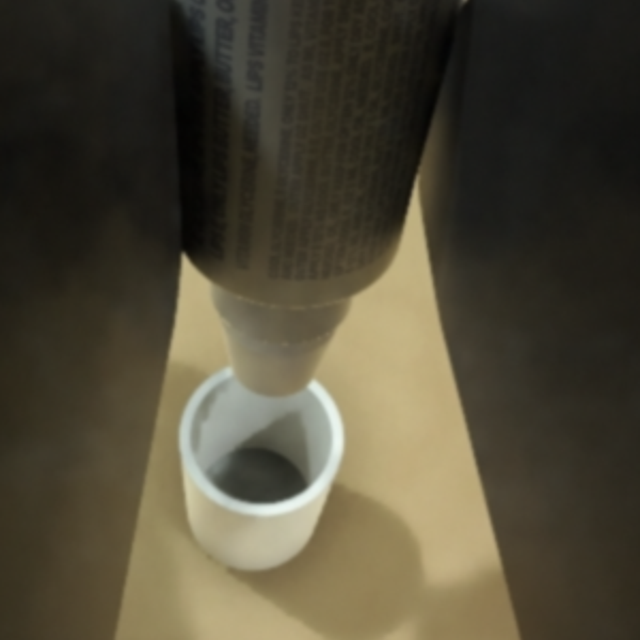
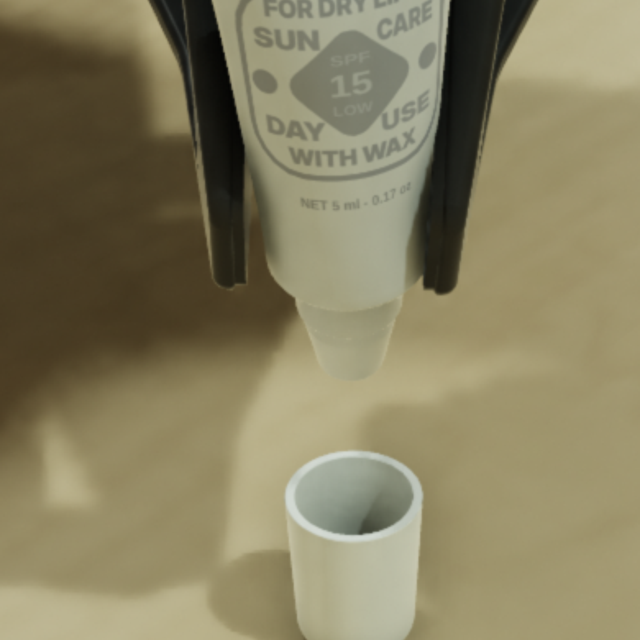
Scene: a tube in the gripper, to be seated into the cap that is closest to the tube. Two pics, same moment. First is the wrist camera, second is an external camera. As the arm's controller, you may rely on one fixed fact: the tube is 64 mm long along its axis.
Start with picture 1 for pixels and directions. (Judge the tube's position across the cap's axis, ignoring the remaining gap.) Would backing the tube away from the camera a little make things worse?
No

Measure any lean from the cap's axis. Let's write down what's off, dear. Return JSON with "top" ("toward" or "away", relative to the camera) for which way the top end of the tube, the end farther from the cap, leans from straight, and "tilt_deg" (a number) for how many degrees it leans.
{"top": "away", "tilt_deg": 12.4}

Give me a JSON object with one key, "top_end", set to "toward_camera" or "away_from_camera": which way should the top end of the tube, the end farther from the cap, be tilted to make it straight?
{"top_end": "toward_camera"}
